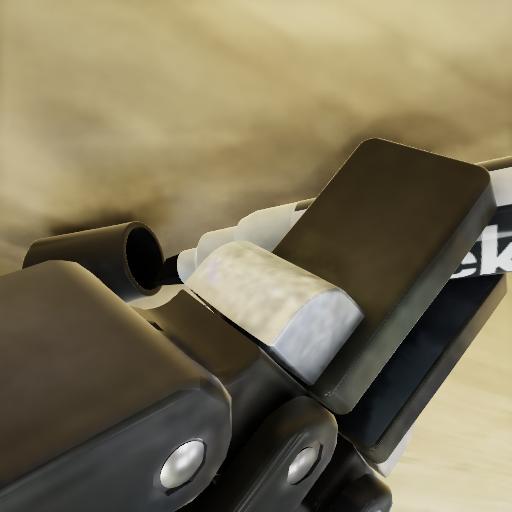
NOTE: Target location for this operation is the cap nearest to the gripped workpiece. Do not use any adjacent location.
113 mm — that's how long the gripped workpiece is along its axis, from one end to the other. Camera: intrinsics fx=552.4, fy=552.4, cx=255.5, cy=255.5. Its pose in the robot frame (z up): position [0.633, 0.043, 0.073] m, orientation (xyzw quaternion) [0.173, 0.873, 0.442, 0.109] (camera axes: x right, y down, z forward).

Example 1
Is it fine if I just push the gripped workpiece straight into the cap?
Not yet. Tilt the gripped workpiece's rear end 3 degrees up in the image and 3 degrees away from the camera, pivoting on its leading end. Shift the gripped workpiece 0.42 cm up in the image and 0.21 cm away from the camera. Then push it straight in.
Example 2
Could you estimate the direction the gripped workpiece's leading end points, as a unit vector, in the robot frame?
[1.00, 0.01, -0.08]
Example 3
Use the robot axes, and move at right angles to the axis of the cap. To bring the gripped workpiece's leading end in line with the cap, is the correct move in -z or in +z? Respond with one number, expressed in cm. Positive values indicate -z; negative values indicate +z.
0.46
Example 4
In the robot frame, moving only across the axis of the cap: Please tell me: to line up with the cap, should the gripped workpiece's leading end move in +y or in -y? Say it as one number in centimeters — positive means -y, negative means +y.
0.11
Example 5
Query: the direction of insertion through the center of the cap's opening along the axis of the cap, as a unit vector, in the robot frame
[1.00, 0.00, 0.00]
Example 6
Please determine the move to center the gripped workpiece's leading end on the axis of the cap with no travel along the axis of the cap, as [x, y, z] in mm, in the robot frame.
[0.0, -1.1, -4.6]
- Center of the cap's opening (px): (145,258)
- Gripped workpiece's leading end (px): (156,277)
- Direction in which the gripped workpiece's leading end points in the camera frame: [-0.91, 0.15, 0.40]
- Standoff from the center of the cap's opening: 0.28 cm
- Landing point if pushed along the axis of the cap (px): (144,279)
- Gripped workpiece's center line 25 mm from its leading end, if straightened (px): (274,250)
